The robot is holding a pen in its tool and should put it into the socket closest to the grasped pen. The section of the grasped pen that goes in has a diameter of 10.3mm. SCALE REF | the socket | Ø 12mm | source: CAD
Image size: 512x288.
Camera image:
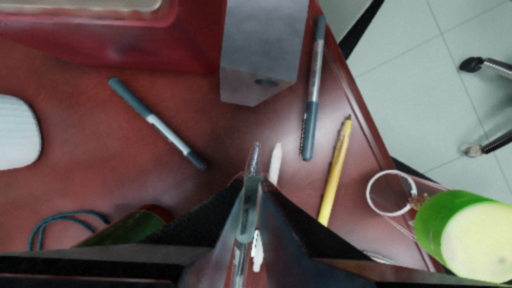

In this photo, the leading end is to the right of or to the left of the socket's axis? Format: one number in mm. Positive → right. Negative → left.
0

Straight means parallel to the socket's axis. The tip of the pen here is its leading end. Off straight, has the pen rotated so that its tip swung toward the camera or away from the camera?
Toward the camera

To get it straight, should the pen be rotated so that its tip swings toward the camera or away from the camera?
Away from the camera
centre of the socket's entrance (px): [266, 83]
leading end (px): [257, 142]
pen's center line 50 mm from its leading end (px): [245, 228]
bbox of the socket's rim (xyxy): [254, 79, 278, 87]
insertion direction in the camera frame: [0.14, -0.99, -0.09]
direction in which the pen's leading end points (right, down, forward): [0.13, -0.97, -0.19]
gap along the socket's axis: 29 mm
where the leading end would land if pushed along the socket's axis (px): [265, 83]
